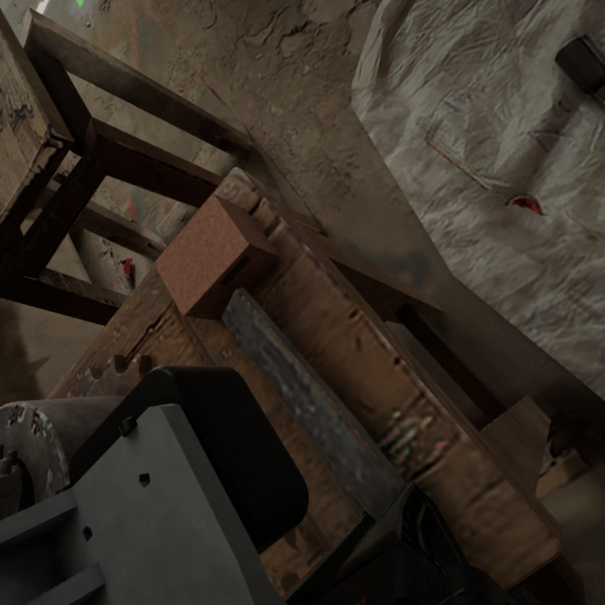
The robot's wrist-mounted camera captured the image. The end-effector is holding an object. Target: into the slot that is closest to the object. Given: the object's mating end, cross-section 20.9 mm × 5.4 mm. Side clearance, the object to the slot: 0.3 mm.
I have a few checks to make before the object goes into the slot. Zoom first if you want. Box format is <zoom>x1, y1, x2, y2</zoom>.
<zoom>150, 170, 410, 430</zoom>
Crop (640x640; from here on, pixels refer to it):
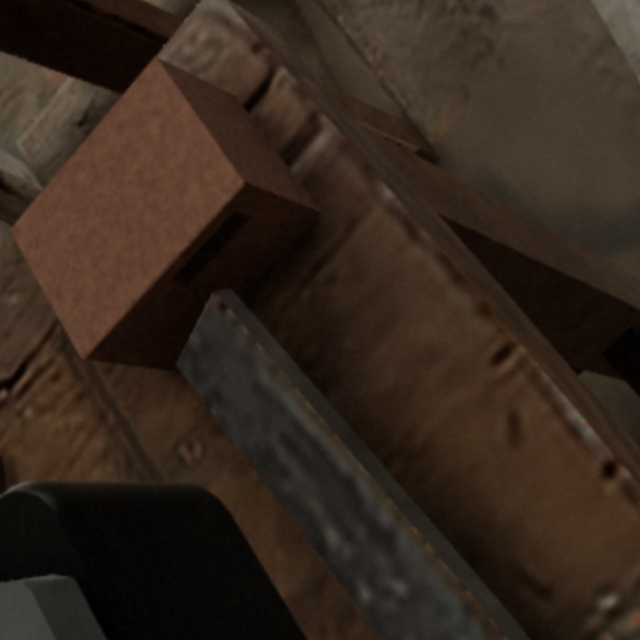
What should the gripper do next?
Swing the object's tail end 5° left, pivoting on its leading end. Twist it 14° clockwise, as seen from its tail end. Shift the object 10.1 mm right. Then slide it straight in.
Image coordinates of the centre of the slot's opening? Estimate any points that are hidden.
(210, 249)
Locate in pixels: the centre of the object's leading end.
(201, 323)
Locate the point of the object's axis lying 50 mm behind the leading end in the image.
(346, 506)
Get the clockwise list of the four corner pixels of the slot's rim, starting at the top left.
(234, 211), (251, 217), (188, 285), (170, 280)
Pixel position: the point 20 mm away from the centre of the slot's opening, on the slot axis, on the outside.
(255, 317)
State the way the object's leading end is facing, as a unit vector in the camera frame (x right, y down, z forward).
[-0.61, -0.69, 0.38]
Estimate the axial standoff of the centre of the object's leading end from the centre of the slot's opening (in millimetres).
14.5 mm
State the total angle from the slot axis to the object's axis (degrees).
6°
